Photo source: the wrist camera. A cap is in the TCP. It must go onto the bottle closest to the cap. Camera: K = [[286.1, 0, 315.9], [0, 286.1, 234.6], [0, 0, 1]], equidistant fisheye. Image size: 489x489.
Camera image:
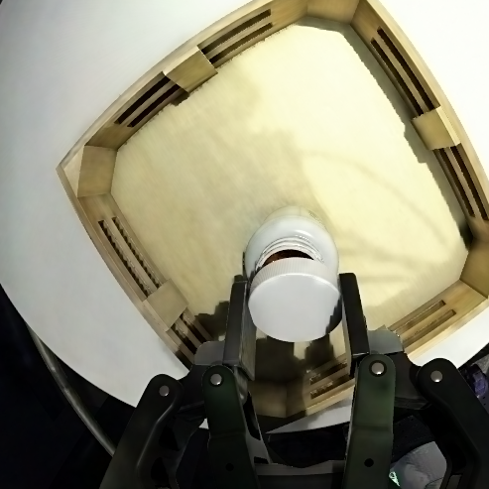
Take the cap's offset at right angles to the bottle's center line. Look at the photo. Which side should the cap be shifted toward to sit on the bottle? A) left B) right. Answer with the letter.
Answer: A

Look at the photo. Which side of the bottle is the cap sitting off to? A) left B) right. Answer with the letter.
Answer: B

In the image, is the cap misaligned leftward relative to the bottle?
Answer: No

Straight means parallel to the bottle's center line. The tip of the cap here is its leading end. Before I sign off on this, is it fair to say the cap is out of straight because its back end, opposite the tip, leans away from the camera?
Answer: Yes
